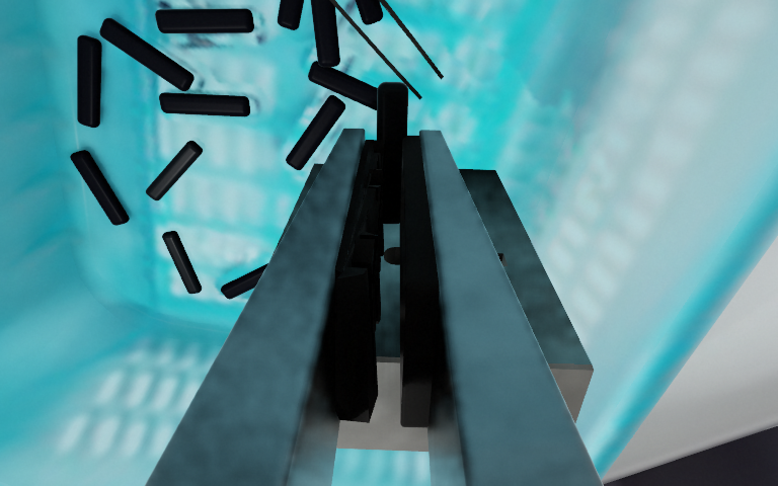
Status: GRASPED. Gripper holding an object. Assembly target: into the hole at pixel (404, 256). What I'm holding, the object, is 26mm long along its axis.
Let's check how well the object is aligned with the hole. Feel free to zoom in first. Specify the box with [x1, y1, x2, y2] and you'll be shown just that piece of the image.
[210, 80, 520, 390]
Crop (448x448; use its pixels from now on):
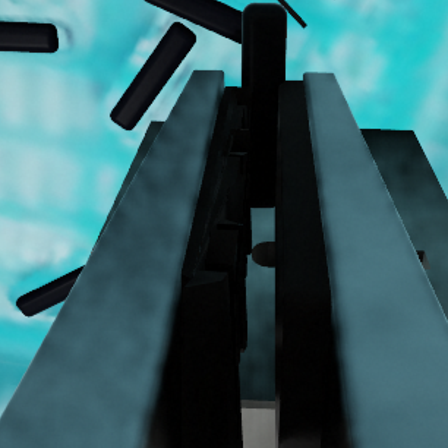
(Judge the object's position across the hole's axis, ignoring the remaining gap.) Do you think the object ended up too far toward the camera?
Yes
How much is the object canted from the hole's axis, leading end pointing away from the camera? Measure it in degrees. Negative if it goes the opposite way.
0.4
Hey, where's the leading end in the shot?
[260, 205]
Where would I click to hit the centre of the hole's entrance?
[281, 254]
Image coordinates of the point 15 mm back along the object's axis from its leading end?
[262, 97]
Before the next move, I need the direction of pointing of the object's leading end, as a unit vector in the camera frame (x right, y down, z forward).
[-0.02, 0.86, 0.50]
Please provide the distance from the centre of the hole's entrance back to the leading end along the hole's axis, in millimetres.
11.9
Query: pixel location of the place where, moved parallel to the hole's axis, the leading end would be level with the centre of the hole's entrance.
[258, 279]
